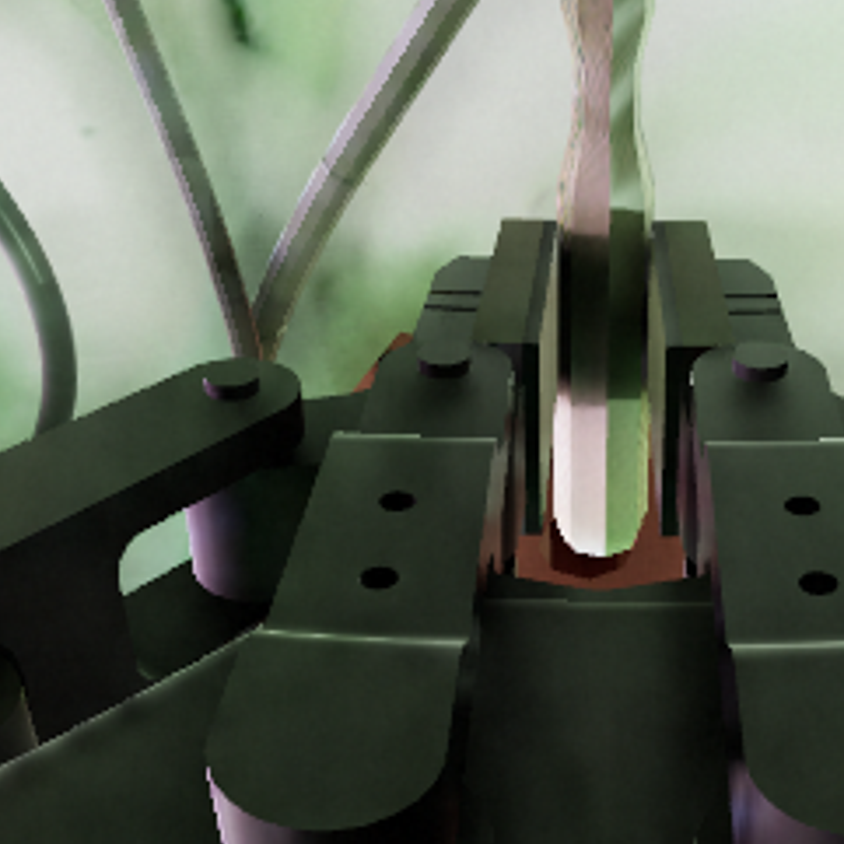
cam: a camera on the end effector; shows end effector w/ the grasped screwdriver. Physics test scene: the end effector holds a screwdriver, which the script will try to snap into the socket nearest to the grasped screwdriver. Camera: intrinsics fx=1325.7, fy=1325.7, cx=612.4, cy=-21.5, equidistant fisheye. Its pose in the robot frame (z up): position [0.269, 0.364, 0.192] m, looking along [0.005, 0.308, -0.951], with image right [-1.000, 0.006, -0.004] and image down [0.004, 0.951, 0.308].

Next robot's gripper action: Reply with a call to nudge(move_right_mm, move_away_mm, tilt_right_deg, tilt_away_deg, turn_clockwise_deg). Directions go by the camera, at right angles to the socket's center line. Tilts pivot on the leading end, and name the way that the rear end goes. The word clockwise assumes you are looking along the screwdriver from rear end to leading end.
nudge(-1.9, 6.9, 0, -8, 0)
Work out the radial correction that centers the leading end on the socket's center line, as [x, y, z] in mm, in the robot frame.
[2.1, 0.0, -6.8]
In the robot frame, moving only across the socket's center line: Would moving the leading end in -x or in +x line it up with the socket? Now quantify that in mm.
+x, 2 mm
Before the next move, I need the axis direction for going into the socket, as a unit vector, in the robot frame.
[0.01, 1.00, 0.00]
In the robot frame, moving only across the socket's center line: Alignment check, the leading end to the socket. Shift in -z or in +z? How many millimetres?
-z, 7 mm
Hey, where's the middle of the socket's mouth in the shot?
x=585, y=544
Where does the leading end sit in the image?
x=600, y=533
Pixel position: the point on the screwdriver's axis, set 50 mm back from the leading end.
x=602, y=173
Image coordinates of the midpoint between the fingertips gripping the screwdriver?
x=603, y=317
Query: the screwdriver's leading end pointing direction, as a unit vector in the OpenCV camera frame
[-0.01, 0.98, 0.17]
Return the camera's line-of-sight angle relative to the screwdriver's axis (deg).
56 degrees
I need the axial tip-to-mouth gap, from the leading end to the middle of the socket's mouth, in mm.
8 mm
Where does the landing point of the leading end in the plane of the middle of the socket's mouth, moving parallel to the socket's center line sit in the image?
x=600, y=578
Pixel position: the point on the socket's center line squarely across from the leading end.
x=585, y=500
